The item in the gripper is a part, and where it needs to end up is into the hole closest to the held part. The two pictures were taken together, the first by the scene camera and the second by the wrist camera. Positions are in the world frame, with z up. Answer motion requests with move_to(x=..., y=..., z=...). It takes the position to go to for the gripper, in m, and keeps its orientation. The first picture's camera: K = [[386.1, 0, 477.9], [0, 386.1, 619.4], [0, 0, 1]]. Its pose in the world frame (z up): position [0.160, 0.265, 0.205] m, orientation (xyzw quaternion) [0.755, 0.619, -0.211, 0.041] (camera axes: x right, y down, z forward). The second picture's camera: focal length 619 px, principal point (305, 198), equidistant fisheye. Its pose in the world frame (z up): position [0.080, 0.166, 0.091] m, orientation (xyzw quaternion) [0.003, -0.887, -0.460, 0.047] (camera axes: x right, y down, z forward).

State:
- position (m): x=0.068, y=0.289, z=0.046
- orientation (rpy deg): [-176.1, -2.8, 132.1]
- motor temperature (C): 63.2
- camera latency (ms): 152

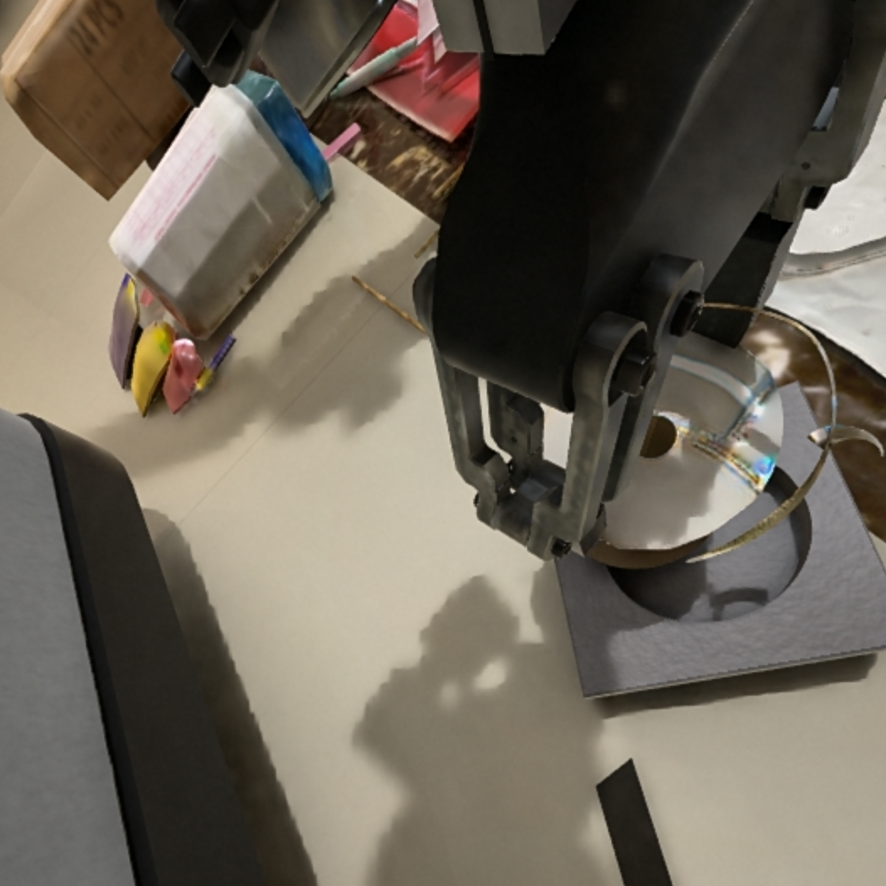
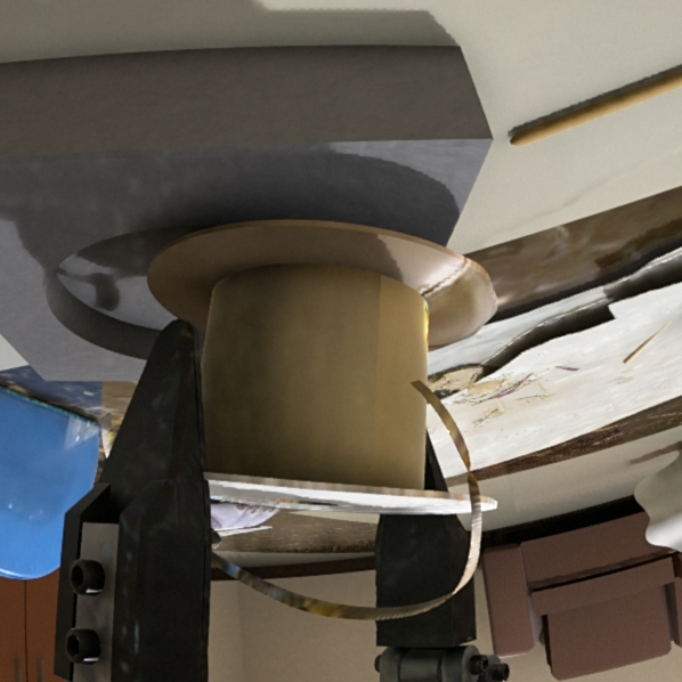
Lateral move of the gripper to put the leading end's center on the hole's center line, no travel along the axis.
move_to(x=0.095, y=0.308, z=0.046)
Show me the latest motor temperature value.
63.2 C
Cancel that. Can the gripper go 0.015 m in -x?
move_to(x=0.053, y=0.289, z=0.046)
